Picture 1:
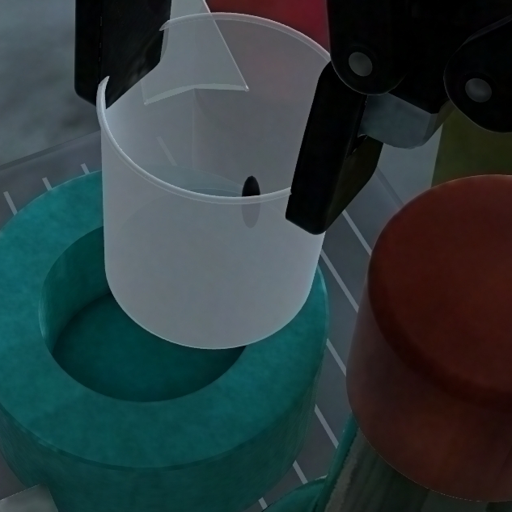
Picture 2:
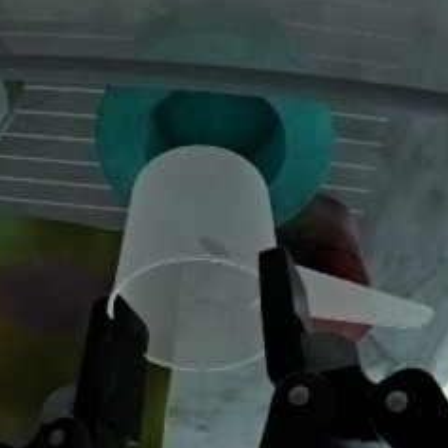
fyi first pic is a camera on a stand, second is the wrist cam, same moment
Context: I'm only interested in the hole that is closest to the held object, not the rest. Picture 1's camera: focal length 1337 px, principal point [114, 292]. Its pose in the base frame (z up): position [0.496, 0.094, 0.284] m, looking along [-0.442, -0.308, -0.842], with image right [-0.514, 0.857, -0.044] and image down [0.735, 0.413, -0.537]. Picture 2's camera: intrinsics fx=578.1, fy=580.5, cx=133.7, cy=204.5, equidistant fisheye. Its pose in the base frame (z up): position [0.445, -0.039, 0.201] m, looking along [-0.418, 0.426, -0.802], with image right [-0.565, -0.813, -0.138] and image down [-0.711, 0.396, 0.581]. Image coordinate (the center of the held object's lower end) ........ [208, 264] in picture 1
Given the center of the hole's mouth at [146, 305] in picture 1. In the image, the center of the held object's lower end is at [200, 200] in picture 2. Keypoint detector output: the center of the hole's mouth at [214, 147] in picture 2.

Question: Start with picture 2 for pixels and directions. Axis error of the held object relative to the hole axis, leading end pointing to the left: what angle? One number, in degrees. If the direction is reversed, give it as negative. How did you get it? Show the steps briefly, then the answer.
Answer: Leading end at [200, 200]
30 mm back along its center line: [198, 268]
If it were straight, that would be at [195, 262]
The difference has a component of 3.2 px to the right
At about 3.55 px/mm, that's 3.2 / 3.55 = 0.9 mm
Its back end leans asin(0.9 / 30) = 2° that way, so its leading end points to the left
=> 2

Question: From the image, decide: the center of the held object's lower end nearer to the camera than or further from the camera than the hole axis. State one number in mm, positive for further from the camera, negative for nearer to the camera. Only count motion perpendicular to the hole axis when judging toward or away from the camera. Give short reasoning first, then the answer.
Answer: Picture 2: leading end at [200, 200], hole at [214, 147]
Picture 1: leading end at [208, 264], hole at [146, 305]
Let g be the gap along the axis, d the offset away from picture 2's camera, and s the offset to the right in picture 2
s ≈ -3.4 mm
In picture 2 it looks 17.1 mm out along the axis: 0.5 g + 0.87 d + 0.02 s = 17.1
In picture 1 it looks 13.4 mm across the axis (right is positive): 0.91 d - 0.41 s = 13.4
Solving: g = 11.4 mm, d = 13.2 mm
=> 13.2

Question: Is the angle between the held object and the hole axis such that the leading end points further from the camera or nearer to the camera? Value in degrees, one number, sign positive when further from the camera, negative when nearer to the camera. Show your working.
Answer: If it were straight, the held object would be seen about 35° from end-on
It's seen about 40° from end-on
Its back end leans 40 - 35 = 5° further from the camera, so its leading end points nearer to the camera
=> -5
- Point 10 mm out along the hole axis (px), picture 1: [145, 280]
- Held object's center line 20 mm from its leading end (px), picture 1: [215, 204]
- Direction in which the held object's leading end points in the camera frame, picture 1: [-0.01, 0.59, 0.81]
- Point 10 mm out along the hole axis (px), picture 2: [213, 163]
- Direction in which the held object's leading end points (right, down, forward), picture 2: [0.11, -0.64, 0.76]
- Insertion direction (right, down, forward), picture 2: [0.14, -0.58, 0.80]
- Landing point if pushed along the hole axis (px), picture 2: [202, 180]
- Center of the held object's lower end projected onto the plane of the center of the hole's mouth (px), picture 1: [207, 294]
